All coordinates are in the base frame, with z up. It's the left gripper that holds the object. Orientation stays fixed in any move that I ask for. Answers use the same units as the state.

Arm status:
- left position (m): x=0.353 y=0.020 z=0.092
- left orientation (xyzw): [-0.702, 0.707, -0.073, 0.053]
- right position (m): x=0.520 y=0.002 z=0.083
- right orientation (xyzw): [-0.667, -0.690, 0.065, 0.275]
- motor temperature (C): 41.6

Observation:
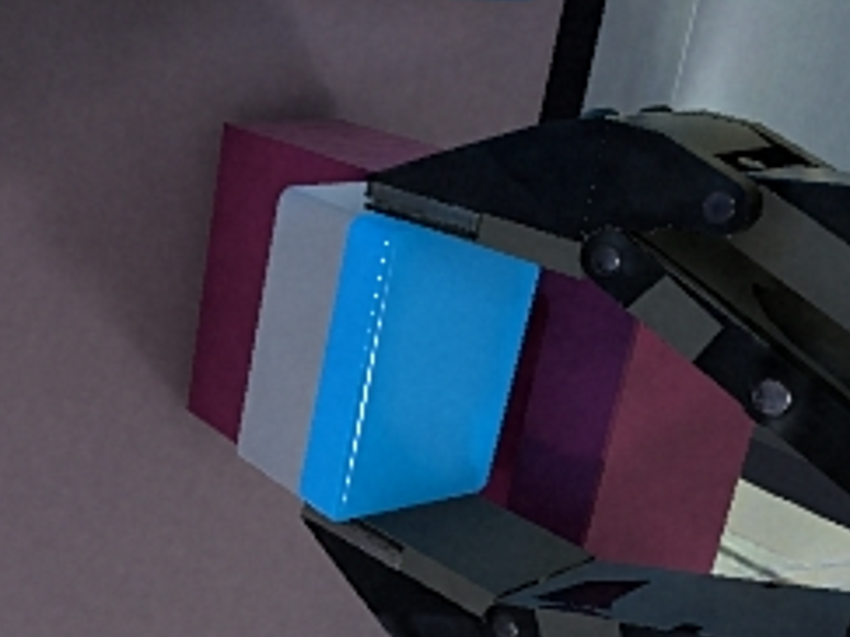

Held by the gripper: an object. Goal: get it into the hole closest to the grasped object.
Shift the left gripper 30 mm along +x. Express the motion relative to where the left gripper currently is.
x=0.030 y=0.000 z=0.000
